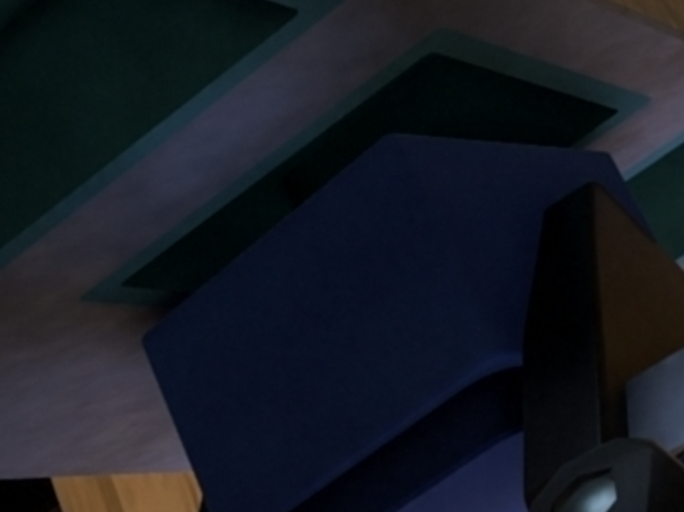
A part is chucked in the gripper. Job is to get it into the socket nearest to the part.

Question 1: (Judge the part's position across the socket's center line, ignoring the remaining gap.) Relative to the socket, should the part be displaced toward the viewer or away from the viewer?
Toward the viewer
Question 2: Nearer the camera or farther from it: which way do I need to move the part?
Nearer the camera.
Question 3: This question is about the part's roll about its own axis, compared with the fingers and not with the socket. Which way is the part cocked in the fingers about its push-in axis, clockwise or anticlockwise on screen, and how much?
anticlockwise, 9°
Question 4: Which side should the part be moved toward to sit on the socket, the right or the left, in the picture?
right
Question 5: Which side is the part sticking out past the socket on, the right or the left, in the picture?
left
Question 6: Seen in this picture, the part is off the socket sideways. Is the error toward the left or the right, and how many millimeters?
Toward the left, 1.9 mm
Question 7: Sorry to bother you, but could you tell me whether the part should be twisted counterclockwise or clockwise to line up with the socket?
Clockwise
